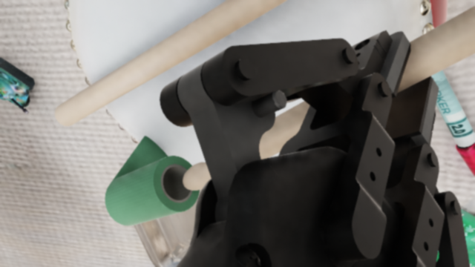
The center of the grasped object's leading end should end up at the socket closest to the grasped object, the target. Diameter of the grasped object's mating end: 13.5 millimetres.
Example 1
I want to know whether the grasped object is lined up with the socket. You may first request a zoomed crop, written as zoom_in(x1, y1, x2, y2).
zoom_in(140, 140, 240, 240)
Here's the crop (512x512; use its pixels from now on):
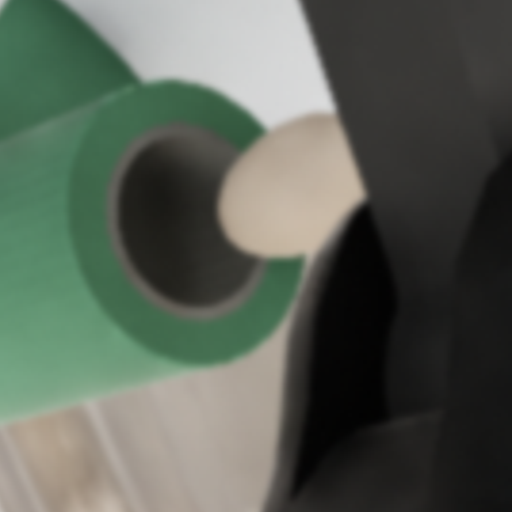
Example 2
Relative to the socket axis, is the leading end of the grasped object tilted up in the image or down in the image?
Down
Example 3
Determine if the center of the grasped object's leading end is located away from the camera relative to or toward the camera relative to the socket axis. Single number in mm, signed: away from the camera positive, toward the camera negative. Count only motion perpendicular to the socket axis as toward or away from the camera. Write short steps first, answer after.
Leading end at (235, 223), socket at (191, 220)
Gap along the axis ≈ 4.3 mm
Pushed straight in, it lands at (210, 231)
Its miss has a component of 14.8 px away from the camera
Scale that way ≈ 7.72 px/mm
Offset = 14.8 / 7.72 = 1.9 mm
Answer: +1.9
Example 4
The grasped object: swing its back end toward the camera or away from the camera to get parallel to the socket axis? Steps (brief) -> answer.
Leading end at (235, 223)
10 mm back along its center line: (304, 186)
If it were straight, that would be at (294, 203)
The difference has a component of 16.9 px away from the camera
At about 7.67 px/mm, that's 16.9 / 7.67 = 2.2 mm
Its back end leans asin(2.2 / 10) = 13° that way, so its leading end points toward the camera
Answer: Toward
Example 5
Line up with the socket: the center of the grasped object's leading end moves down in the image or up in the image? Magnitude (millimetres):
1.8 mm up
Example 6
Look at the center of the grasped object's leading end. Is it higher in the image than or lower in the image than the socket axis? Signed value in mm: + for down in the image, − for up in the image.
+1.8
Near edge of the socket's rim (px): (121, 244)
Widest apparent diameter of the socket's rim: 176 px
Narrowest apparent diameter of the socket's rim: 141 px
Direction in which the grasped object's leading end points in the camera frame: [-0.75, 0.43, 0.50]
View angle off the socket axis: 37°
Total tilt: 15°
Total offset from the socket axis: 2.6 mm
